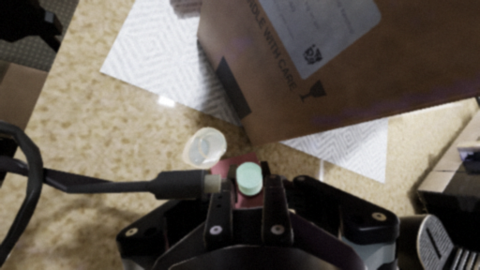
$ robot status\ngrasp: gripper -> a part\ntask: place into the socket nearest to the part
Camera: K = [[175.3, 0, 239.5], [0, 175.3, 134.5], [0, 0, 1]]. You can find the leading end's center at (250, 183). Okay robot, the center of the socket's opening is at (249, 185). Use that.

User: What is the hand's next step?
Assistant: Swing the part's tail end 4.2 deg to the right and 3.5 deg away from the viewer, pivoting on its leading end. Shift the part 1 mm to the left. Then guide it straight in.
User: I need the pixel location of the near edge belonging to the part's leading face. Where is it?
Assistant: (249, 195)
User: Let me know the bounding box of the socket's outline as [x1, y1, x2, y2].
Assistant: [236, 173, 262, 198]
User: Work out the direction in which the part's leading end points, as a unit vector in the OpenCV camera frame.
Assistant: [0.10, 0.60, 0.79]
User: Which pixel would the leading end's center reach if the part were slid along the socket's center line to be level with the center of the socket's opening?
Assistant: (249, 185)
